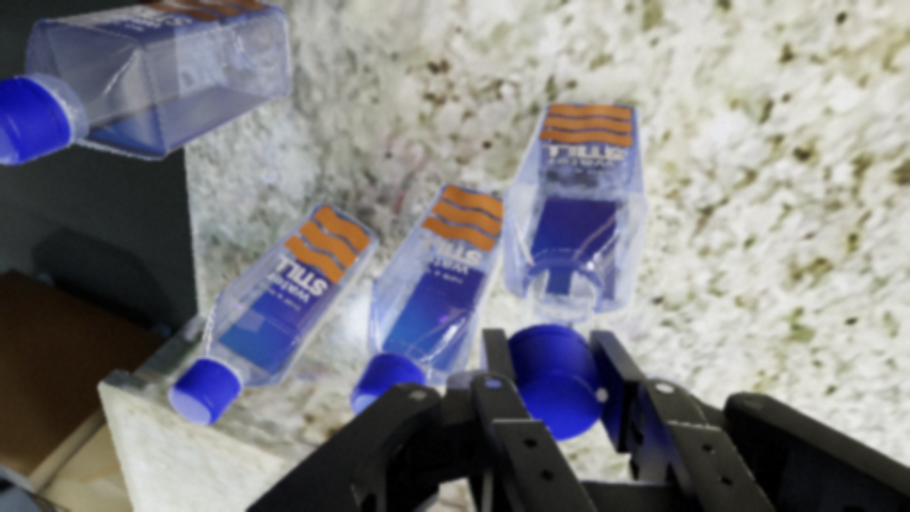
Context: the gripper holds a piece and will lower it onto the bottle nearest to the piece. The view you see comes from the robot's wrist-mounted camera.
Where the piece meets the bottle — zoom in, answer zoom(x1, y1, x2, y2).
zoom(470, 230, 670, 430)
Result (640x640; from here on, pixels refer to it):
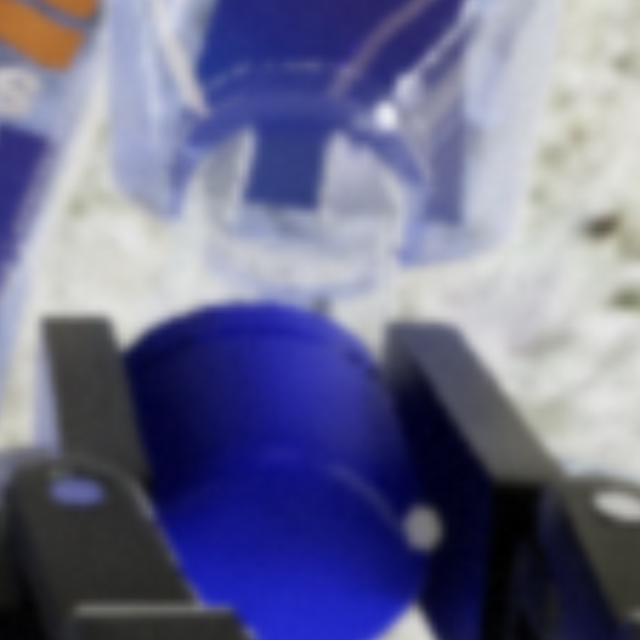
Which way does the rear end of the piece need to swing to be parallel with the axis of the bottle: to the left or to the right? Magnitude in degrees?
left, 15 degrees
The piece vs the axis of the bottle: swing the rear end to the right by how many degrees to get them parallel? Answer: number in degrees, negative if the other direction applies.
-15
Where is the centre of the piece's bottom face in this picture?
x=239, y=417
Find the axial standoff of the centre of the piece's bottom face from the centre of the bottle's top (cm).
1.29 cm
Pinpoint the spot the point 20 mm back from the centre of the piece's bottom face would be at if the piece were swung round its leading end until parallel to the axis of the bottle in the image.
x=212, y=563
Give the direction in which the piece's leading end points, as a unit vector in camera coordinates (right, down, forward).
[0.02, -0.52, 0.86]
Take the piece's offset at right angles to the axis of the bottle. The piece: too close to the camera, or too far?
Too far
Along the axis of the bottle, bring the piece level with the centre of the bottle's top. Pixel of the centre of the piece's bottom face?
x=254, y=337
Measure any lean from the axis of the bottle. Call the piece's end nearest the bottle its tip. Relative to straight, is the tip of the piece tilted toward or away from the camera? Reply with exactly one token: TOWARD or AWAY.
AWAY
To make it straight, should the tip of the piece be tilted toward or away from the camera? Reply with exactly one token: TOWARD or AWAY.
TOWARD
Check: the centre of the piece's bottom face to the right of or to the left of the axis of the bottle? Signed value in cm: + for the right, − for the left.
-0.20
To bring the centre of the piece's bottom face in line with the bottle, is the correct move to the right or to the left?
right
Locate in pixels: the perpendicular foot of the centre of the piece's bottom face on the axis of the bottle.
x=263, y=395
